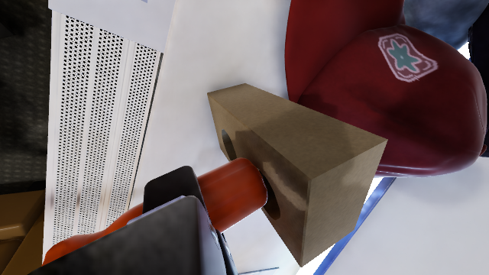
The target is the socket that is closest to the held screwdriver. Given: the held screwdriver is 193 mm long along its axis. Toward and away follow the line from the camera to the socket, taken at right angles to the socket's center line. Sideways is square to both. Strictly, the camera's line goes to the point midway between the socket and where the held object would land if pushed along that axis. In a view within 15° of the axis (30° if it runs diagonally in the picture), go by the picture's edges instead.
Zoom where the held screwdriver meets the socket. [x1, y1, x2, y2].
[200, 130, 330, 260]
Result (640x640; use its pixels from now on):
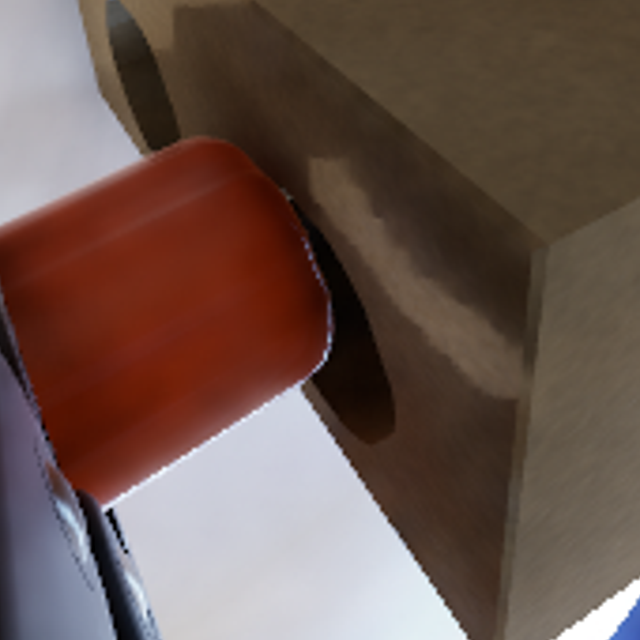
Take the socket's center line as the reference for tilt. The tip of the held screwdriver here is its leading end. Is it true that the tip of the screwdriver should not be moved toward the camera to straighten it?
No
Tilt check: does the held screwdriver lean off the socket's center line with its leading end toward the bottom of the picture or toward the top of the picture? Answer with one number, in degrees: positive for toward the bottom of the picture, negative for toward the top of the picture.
-4
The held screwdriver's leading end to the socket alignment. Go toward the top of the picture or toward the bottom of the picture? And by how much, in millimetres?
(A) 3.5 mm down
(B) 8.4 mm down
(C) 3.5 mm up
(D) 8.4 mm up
B
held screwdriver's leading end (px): (275, 240)
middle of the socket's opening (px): (311, 309)
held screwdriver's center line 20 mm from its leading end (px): (116, 327)
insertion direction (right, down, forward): [0.89, -0.33, 0.31]
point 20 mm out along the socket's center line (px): (146, 391)
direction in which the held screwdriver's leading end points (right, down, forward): [0.86, -0.37, 0.35]
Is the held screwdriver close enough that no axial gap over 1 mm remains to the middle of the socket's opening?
yes
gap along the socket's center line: 0.6 mm
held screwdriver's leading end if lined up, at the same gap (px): (306, 311)
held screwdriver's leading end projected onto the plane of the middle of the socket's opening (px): (280, 238)
